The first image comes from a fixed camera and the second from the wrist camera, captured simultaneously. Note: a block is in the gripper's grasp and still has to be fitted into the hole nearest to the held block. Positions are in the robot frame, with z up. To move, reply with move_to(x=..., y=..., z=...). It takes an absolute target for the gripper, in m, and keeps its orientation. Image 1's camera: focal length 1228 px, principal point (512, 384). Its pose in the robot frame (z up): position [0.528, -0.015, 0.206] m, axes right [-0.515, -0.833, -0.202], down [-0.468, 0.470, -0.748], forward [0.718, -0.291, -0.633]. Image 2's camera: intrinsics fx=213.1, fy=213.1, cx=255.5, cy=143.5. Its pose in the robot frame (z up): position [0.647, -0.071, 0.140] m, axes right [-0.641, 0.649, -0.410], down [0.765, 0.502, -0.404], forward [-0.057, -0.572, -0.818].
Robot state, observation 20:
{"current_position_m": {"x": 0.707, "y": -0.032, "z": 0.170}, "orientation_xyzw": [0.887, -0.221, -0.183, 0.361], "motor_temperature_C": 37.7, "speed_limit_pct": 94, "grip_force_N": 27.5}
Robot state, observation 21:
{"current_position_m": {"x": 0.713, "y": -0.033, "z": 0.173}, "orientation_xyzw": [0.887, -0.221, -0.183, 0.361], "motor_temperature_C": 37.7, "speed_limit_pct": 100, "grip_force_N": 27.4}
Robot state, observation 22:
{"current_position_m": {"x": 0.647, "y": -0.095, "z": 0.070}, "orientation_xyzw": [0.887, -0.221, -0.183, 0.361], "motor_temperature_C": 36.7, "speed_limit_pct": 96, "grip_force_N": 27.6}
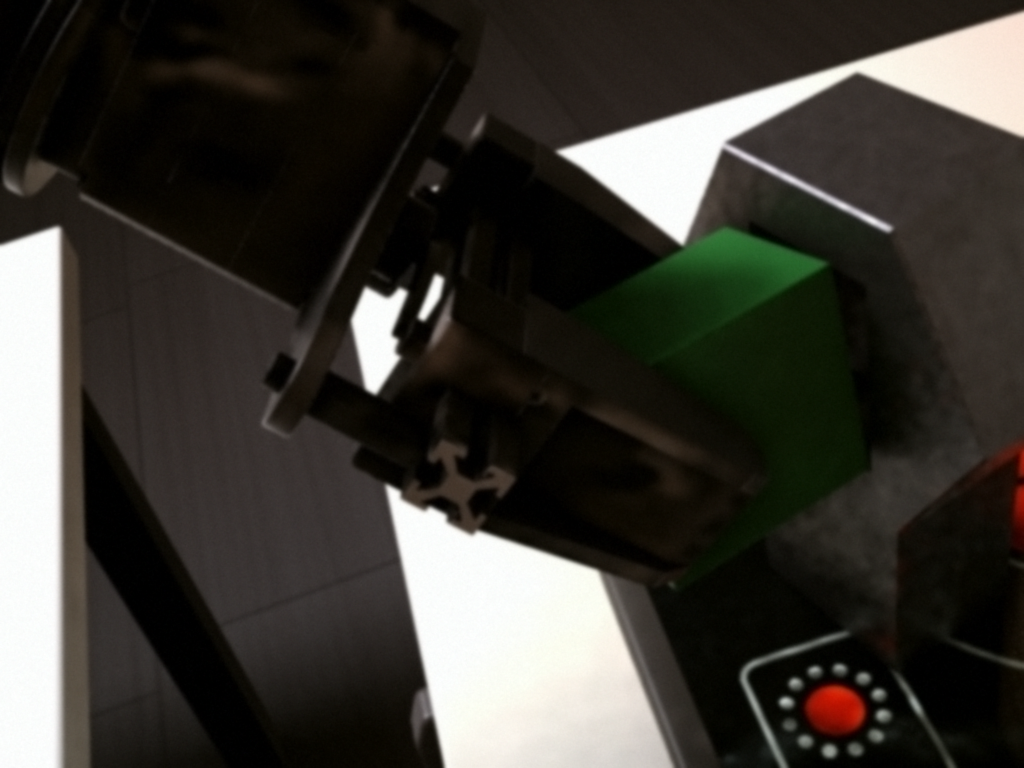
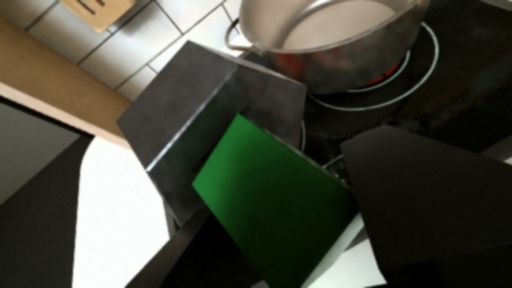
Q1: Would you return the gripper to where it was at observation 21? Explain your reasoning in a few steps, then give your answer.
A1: Now at {"x": 0.647, "y": -0.095, "z": 0.070}
Move by {"x": 0.066, "y": 0.062, "z": 0.103}
x: 0.647 + 0.066 = 0.713
y: -0.095 + 0.062 = -0.033
z: 0.070 + 0.103 = 0.173
Answer: move_to(x=0.713, y=-0.033, z=0.173)
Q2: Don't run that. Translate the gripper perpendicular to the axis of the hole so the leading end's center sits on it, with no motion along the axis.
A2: move_to(x=0.647, y=-0.095, z=0.068)
